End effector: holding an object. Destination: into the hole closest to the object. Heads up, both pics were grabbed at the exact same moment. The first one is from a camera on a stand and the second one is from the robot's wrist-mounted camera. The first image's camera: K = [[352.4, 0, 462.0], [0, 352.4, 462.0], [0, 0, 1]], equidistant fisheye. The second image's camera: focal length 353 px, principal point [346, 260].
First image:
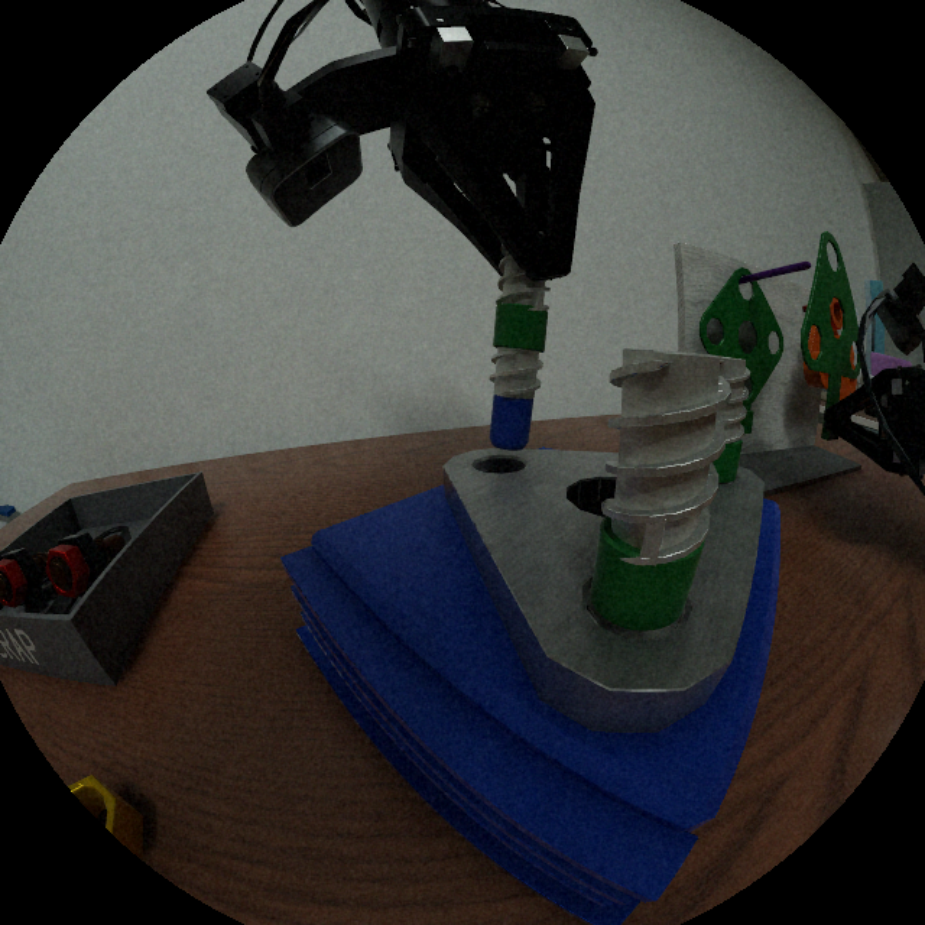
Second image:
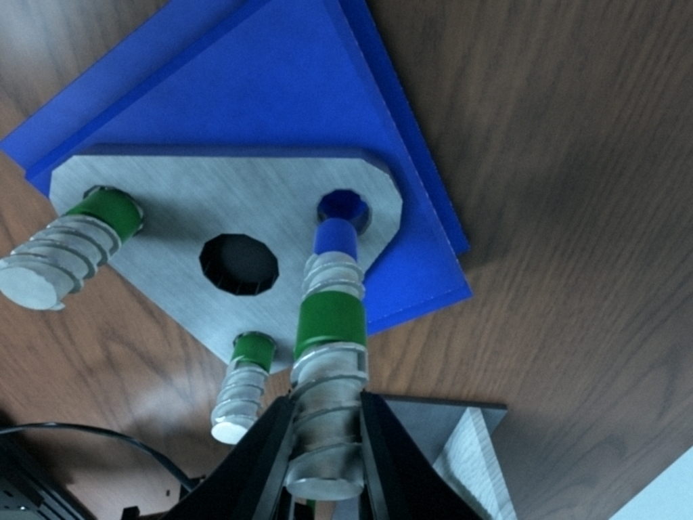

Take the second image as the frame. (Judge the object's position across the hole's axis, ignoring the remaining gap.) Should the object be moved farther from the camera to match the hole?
No
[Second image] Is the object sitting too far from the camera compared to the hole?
Yes
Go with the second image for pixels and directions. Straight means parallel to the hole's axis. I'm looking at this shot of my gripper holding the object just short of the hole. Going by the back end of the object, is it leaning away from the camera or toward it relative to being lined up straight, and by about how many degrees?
Away from the camera, 8°
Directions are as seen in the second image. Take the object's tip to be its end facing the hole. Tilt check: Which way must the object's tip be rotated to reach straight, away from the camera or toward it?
The tip must be rotated 8° away from the camera.
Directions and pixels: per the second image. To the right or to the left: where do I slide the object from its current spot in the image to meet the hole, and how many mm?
To the right, 2.5 mm
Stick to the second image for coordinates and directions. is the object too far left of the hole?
yes
